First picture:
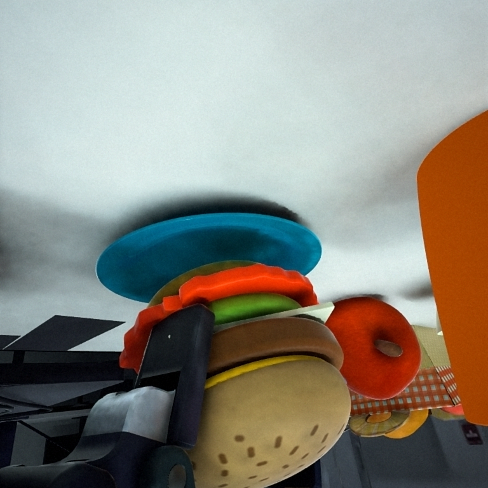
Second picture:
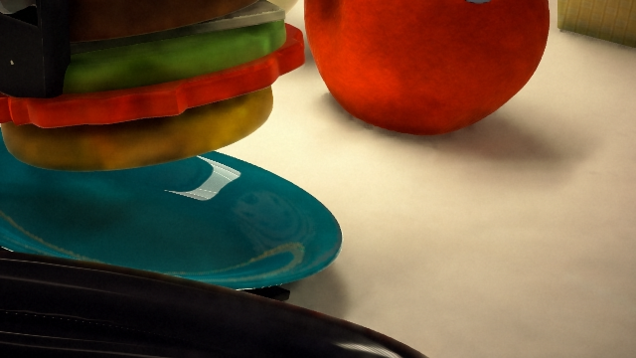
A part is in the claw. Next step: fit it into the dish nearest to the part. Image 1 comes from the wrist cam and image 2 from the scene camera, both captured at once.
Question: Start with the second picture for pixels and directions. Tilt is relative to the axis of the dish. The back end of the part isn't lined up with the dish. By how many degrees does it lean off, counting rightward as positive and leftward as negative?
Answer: -19°
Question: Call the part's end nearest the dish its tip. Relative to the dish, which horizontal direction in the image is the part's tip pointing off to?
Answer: Right
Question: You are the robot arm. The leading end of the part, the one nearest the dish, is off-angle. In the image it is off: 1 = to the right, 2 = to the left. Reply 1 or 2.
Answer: 1
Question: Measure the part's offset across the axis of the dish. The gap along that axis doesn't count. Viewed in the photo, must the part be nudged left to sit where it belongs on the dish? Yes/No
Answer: No
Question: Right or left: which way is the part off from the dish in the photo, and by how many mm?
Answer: Left, 1.0 mm
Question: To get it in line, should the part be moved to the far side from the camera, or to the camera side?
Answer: To the far side from the camera, 0.8 mm.
